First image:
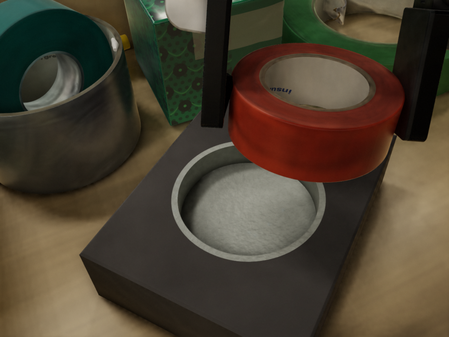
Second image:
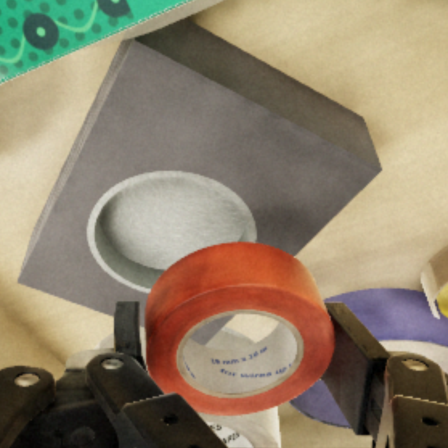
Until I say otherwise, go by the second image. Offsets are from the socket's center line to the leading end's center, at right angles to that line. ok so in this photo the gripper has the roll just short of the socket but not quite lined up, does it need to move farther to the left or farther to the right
farther to the left
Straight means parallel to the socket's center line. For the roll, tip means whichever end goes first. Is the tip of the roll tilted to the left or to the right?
The tip is tilted to the left.
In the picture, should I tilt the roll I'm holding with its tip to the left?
No
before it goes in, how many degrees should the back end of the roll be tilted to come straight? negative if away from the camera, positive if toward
-8°
